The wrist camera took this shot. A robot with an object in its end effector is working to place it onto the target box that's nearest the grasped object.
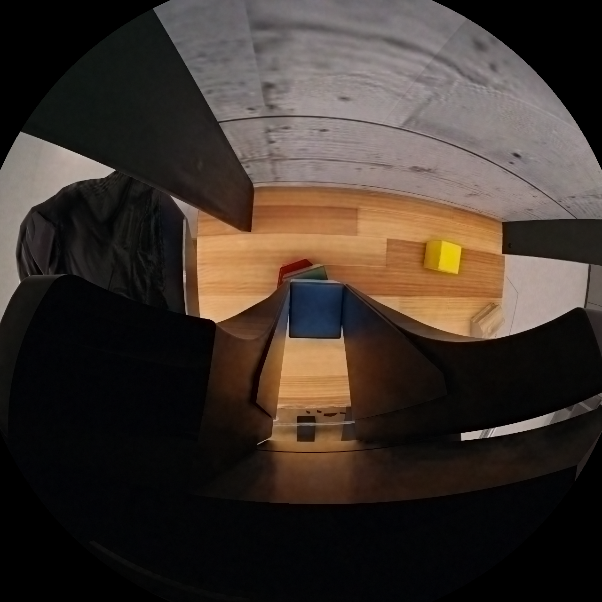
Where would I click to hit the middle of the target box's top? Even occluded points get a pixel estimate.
[309, 292]
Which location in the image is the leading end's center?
[312, 303]
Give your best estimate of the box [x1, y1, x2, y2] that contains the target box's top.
[281, 265, 336, 319]
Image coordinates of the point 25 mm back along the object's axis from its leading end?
[316, 310]
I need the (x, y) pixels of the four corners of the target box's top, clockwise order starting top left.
[281, 278], [324, 265], [336, 306], [294, 319]
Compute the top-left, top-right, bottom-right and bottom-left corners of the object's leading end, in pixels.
[290, 278], [335, 280], [332, 326], [289, 325]
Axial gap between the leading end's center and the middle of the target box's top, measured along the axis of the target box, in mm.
Hard to tell from nearly end-on: probably 0 to 11 mm. A look from the side would settle it.
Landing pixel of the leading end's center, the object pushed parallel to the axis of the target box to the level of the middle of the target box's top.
[311, 301]
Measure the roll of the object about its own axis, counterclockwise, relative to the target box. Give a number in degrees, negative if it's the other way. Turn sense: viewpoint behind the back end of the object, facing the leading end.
-19
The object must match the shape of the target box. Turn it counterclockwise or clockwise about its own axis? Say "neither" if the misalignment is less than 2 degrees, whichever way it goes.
counterclockwise
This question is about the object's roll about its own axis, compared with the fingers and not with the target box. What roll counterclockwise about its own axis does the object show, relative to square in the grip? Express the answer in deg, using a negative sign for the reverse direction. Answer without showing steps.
1
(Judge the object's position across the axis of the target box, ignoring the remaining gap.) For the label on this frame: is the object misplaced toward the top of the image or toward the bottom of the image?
Bottom
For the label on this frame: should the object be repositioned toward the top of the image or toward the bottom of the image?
Top
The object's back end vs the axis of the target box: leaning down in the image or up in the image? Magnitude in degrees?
up, 3 degrees
